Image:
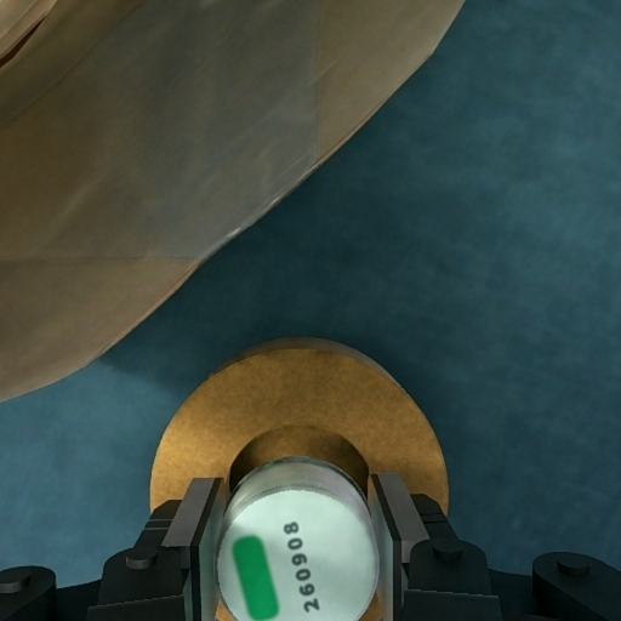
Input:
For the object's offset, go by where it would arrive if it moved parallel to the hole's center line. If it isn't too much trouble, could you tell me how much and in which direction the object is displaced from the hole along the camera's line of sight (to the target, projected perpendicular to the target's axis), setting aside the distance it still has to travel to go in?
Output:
2.9 mm away from the camera
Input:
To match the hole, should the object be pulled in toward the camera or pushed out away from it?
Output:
Pulled in
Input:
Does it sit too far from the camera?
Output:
Yes.
